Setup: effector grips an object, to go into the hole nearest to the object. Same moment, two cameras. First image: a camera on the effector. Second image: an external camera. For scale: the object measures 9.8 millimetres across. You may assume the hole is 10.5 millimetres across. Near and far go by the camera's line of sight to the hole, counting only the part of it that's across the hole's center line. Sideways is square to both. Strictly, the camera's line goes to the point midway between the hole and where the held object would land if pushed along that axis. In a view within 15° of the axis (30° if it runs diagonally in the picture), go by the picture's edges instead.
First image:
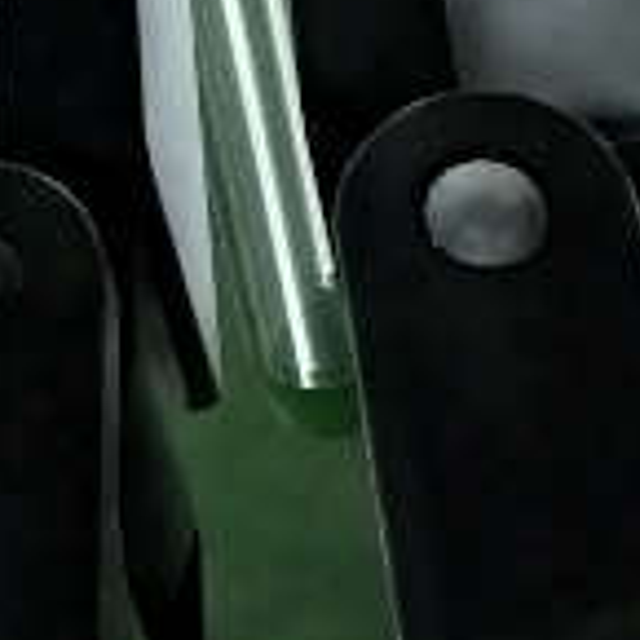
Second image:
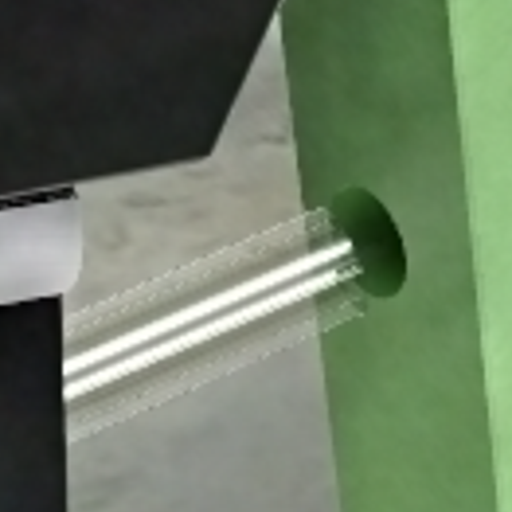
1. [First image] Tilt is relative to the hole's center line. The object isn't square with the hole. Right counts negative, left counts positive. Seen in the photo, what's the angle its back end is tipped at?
-17.0°
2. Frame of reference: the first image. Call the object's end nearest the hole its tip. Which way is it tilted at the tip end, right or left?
left
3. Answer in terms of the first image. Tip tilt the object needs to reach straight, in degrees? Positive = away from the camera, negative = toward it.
+3.3°
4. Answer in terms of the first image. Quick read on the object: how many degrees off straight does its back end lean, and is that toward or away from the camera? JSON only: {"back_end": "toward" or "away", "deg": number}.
{"back_end": "away", "deg": 3.3}
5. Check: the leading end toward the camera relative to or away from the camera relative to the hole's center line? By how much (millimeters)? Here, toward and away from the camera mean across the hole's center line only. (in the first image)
Away, 1 mm
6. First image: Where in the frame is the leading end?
[319, 331]
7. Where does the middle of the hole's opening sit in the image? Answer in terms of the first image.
[341, 362]
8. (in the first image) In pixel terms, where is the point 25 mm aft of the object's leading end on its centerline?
[254, 10]
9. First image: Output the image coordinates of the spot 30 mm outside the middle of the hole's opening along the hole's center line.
[145, 63]
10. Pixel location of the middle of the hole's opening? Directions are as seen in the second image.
[367, 242]
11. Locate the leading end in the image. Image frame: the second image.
[344, 259]
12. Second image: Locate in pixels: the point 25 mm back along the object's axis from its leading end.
[78, 374]
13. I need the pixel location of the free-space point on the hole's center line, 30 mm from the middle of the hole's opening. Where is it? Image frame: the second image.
[80, 368]
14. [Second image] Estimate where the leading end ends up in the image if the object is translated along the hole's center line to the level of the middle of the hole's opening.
[369, 248]
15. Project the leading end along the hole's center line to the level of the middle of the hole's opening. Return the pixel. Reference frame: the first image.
[336, 357]
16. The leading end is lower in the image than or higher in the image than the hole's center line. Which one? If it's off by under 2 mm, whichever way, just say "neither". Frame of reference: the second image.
neither
